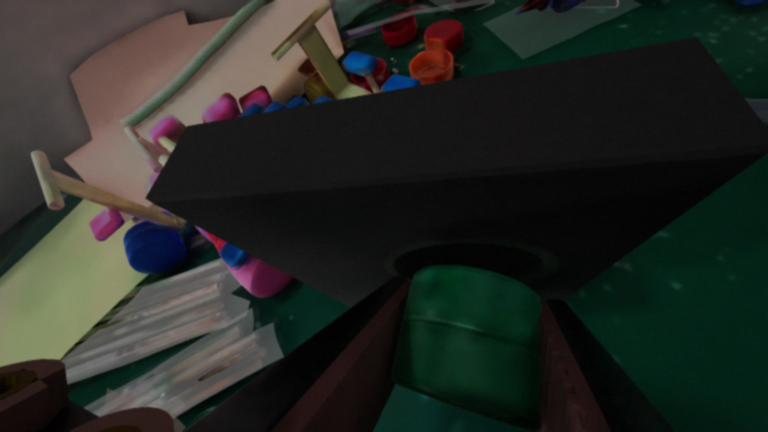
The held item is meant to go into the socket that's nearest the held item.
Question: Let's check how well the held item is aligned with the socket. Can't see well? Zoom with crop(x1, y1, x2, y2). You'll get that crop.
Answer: crop(330, 122, 640, 432)
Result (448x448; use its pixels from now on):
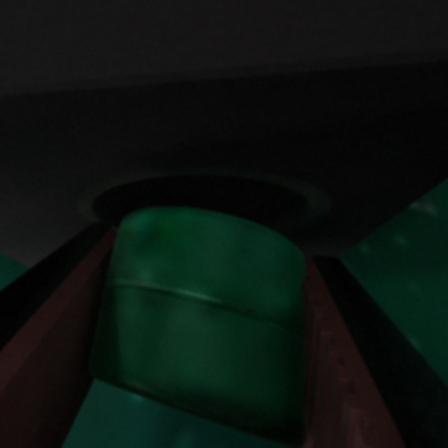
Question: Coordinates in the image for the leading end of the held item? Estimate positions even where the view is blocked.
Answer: [206, 240]
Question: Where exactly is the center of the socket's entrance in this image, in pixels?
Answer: [193, 214]
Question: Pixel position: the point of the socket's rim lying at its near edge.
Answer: [190, 174]
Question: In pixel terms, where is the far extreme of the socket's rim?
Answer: [196, 239]
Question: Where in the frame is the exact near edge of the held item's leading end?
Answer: [207, 206]
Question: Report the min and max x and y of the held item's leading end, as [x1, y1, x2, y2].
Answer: [121, 203, 305, 270]
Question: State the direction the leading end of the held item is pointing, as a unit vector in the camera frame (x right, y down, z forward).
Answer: [0.29, -0.83, 0.47]
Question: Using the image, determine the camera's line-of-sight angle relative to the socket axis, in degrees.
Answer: 73 deg
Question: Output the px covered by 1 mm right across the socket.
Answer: 5.7
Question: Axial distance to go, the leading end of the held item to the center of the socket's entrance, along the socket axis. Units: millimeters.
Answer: 4.1 mm
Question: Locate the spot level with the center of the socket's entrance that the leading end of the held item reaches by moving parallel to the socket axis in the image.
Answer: [204, 218]
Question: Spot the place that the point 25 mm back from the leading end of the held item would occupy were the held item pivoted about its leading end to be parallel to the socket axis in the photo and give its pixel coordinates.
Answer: [216, 404]
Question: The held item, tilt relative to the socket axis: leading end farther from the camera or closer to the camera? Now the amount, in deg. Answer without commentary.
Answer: farther, 5 deg
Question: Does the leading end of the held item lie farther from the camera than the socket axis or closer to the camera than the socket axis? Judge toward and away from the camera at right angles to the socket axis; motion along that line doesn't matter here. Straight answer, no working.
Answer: farther
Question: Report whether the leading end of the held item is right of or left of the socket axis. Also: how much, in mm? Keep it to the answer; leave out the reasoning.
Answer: right, 1.9 mm
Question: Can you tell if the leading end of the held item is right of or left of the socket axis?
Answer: right
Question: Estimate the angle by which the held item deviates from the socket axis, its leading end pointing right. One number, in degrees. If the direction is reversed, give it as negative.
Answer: 11
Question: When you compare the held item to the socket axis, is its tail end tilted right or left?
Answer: left
